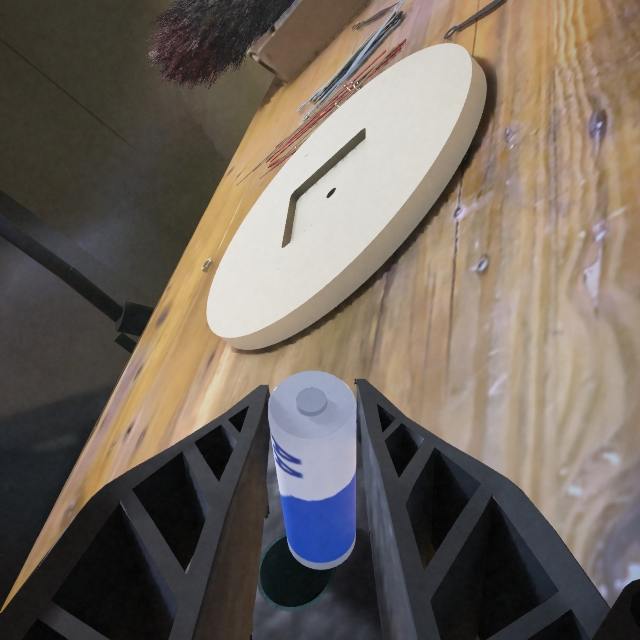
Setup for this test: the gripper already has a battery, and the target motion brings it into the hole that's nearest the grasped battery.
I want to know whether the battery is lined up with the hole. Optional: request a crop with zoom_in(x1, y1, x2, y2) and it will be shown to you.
zoom_in(110, 310, 440, 640)
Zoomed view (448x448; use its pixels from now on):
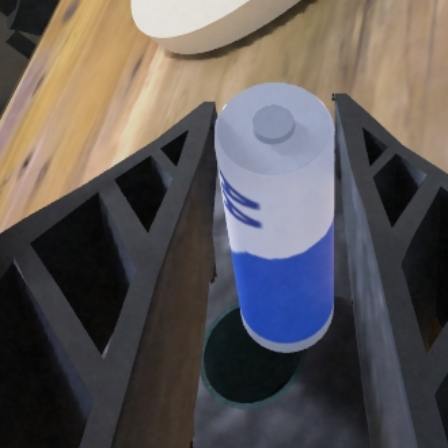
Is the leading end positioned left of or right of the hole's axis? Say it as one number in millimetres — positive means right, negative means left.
+6.3
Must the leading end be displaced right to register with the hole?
no
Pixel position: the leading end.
[287, 310]
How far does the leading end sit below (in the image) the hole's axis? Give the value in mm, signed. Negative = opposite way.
-4.9
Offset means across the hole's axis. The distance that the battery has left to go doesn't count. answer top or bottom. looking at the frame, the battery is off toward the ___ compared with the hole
top
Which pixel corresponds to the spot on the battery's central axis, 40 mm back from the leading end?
[276, 168]
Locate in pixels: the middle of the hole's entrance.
[252, 351]
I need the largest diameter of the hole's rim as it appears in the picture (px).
107 px
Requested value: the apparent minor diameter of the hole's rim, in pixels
91 px
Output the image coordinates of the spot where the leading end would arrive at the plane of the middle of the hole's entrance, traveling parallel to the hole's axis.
[291, 316]
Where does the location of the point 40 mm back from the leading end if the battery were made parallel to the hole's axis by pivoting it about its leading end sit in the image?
[198, 171]
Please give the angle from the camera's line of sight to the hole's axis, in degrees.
30°
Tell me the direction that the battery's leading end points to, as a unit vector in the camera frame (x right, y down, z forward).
[0.04, 0.67, 0.74]
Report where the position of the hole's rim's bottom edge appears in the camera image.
[250, 403]
